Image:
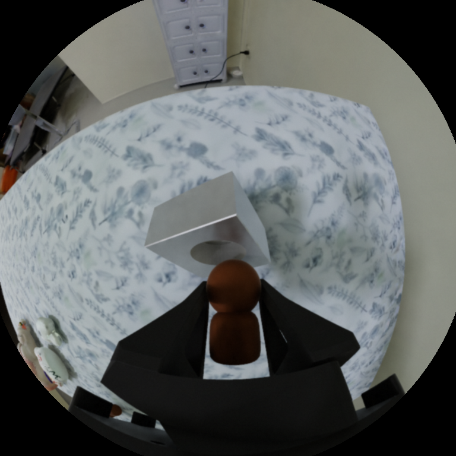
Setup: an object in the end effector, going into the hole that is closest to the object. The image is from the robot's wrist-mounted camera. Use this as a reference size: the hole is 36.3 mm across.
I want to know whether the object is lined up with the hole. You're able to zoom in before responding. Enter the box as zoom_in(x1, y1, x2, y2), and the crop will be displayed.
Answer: zoom_in(150, 190, 330, 370)
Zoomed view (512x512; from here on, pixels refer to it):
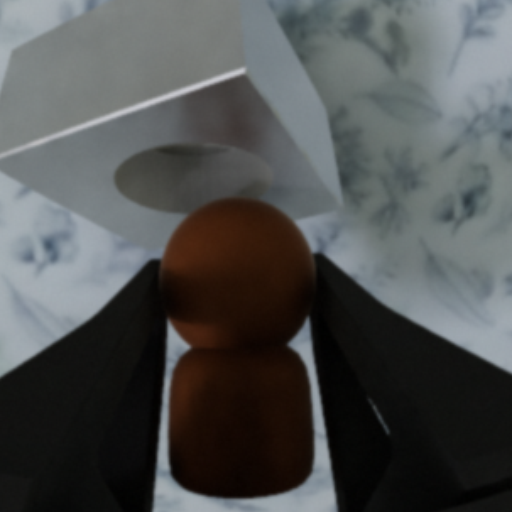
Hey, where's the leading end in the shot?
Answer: (235,199)
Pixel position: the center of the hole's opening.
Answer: (193,183)
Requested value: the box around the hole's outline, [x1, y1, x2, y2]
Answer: [114, 142, 273, 213]
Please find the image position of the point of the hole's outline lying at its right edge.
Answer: (273,180)
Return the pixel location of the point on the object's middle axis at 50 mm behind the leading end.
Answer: (241,410)
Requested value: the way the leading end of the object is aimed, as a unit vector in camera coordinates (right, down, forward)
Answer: [-0.02, -0.89, 0.46]
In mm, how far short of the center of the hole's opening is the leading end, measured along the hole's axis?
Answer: 1.3 mm
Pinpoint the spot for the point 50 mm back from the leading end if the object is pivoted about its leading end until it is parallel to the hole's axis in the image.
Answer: (248,413)
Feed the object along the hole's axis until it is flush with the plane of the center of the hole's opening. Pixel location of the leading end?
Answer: (235,194)
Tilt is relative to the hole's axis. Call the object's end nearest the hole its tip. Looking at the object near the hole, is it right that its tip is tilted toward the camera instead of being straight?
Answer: Yes
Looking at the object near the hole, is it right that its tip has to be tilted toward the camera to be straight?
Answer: No
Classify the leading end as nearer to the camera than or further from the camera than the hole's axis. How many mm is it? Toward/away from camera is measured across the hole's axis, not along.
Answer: Further, 6.8 mm
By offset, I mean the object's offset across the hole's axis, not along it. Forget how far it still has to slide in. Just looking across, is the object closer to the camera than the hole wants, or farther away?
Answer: farther away
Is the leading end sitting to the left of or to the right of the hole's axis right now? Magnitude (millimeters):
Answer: Right, 9.6 mm
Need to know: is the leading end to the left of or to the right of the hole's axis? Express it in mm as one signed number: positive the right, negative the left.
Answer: 9.6
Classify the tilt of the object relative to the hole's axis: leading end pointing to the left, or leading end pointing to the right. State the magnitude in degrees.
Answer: Right, 1°
